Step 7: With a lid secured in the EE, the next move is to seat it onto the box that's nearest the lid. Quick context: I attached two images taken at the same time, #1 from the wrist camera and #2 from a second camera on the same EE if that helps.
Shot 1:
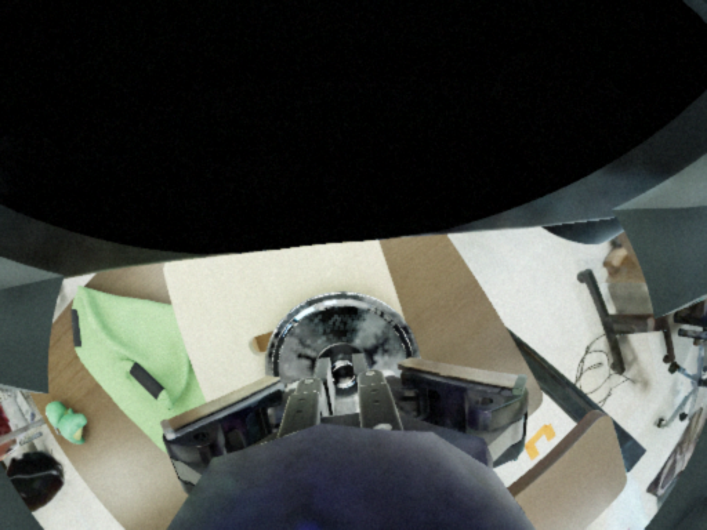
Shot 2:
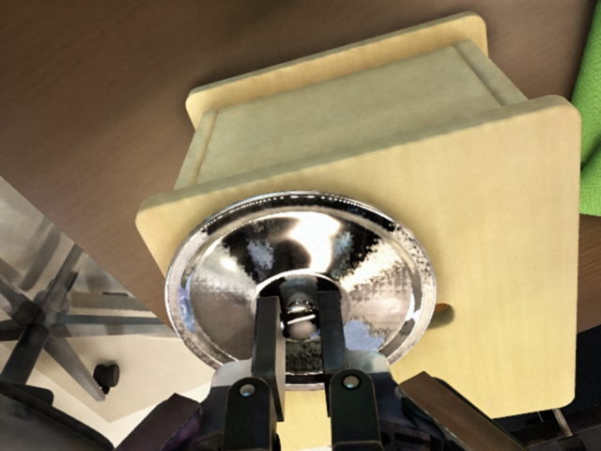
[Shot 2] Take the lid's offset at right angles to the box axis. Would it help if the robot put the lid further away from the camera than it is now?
Yes
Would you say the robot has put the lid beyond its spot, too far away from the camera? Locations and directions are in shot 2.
No
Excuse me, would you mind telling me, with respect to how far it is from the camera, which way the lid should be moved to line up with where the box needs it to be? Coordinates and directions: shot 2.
Farther from the camera
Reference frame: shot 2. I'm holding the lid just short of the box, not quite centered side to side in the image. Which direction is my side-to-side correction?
Rightward.
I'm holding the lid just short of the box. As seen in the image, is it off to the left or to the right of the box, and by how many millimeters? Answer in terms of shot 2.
To the left, 31 mm
